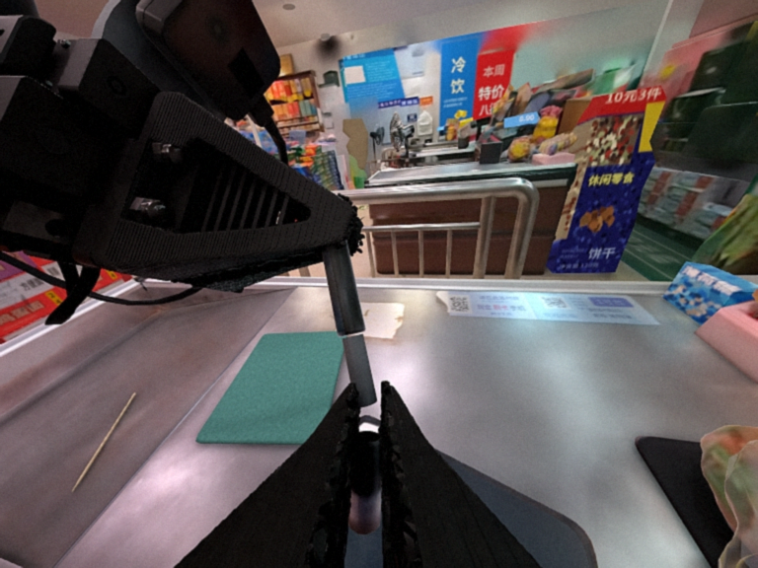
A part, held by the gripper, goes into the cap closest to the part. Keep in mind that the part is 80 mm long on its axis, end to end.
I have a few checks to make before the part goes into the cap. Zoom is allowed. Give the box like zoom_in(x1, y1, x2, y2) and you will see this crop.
zoom_in(270, 300, 470, 500)
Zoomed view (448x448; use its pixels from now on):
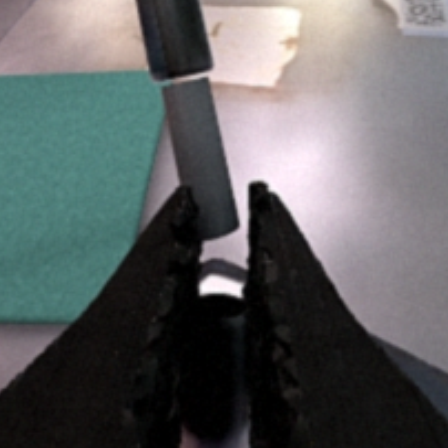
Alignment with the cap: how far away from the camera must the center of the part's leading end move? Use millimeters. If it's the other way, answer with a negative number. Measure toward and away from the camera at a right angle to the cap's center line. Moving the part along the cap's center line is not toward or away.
3.5
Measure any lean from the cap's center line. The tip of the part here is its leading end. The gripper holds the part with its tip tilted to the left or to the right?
The tip is tilted to the right.
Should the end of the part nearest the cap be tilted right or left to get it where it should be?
left
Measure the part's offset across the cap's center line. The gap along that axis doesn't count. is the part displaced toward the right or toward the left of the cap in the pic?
toward the left
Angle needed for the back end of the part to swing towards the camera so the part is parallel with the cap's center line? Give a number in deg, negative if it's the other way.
1
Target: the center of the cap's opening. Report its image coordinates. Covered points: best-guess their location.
(218, 305)
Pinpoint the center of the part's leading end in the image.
(215, 231)
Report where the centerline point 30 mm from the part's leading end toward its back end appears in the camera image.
(176, 41)
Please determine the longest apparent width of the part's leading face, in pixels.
52 px
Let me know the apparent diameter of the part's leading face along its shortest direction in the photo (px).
14 px
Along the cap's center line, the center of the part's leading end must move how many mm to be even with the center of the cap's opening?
11.8 mm
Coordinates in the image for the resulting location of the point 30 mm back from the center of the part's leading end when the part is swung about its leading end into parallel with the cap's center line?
(223, 37)
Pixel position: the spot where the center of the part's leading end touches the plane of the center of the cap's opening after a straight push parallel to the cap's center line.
(211, 315)
